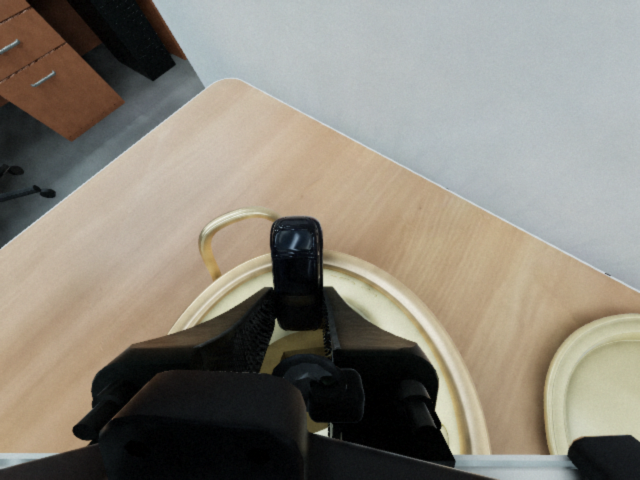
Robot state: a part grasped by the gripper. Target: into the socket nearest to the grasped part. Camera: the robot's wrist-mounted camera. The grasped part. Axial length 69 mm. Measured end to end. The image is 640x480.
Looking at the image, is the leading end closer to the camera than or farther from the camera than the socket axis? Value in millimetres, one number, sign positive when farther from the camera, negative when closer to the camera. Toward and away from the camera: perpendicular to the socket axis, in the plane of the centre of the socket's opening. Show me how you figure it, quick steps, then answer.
Leading end at [301, 328], socket at [304, 356]
Gap along the axis ≈ 17.8 mm
Pushed straight in, it lands at [305, 356]
Its miss has a component of 0.3 px closer to the camera
Scale that way ≈ 1.01 px/mm
Offset = 0.3 / 1.01 = 0.3 mm
Answer: -0.3
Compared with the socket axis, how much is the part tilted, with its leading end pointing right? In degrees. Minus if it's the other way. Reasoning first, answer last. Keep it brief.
Leading end at [301, 328]
50 mm back along its center line: [297, 249]
If it were straight, that would be at [288, 247]
The difference has a component of 8.7 px right
At about 1.78 px/mm, that's 8.7 / 1.78 = 4.9 mm
Its rear end leans asin(4.9 / 50) = 6° that way, so its leading end points left
Answer: -6
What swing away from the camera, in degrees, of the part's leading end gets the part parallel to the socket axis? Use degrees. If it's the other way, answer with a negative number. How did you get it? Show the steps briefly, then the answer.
If it were straight, the part would be seen about 63° from end-on
It's seen about 52° from end-on
Its rear end leans 63 - 52 = 11° closer to the camera, so its leading end points farther from the camera
Answer: -11
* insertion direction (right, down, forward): [0.14, 0.99, 0.08]
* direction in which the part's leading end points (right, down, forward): [0.01, 0.97, 0.25]
